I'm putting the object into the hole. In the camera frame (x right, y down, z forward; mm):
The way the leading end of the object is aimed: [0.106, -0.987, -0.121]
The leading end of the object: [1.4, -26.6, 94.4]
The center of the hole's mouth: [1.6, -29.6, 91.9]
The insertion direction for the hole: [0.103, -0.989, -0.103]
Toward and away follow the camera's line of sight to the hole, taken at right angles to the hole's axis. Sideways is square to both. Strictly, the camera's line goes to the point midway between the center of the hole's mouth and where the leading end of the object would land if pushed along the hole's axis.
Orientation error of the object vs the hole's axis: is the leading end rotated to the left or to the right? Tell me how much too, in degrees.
0 degrees

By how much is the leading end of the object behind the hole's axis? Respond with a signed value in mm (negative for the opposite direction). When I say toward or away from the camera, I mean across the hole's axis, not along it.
+2.2

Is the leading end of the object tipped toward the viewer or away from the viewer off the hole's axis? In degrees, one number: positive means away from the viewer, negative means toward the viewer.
-1
